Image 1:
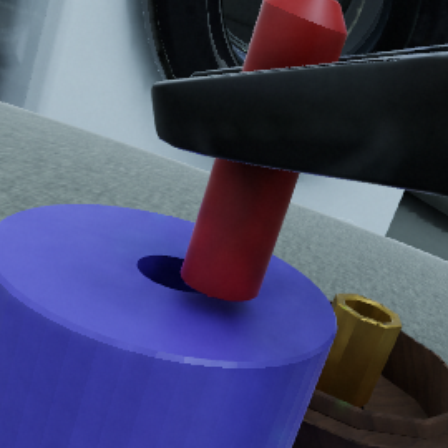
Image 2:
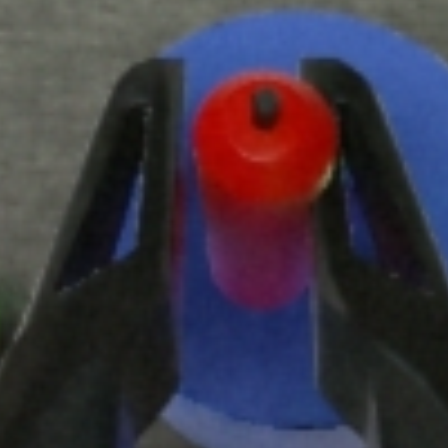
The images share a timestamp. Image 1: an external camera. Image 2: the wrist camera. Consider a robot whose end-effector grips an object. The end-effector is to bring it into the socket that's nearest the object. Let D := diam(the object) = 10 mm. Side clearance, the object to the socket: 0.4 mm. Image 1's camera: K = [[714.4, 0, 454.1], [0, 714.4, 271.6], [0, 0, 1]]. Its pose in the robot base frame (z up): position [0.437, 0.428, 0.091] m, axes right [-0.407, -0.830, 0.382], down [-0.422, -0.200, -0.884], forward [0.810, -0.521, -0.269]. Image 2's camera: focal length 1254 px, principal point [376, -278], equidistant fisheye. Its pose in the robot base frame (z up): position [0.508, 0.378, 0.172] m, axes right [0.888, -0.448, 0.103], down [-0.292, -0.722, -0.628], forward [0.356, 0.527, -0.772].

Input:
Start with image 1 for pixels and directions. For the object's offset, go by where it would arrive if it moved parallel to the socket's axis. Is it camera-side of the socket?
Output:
Yes.
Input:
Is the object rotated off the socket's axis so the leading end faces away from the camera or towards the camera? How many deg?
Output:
Away, 1 degree
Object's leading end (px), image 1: [219, 283]
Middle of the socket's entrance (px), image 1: [179, 273]
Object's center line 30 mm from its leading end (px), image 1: [292, 59]
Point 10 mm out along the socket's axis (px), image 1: [200, 205]
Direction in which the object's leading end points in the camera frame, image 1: [-0.38, 0.88, 0.28]
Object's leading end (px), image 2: [262, 260]
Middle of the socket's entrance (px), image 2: [303, 208]
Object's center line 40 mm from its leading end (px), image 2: [265, 109]
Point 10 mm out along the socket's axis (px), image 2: [308, 177]
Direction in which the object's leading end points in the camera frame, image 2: [-0.09, 0.63, 0.77]
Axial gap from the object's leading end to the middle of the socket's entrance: 2.4 mm
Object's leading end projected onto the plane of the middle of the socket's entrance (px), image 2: [261, 266]
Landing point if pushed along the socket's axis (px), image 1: [214, 299]
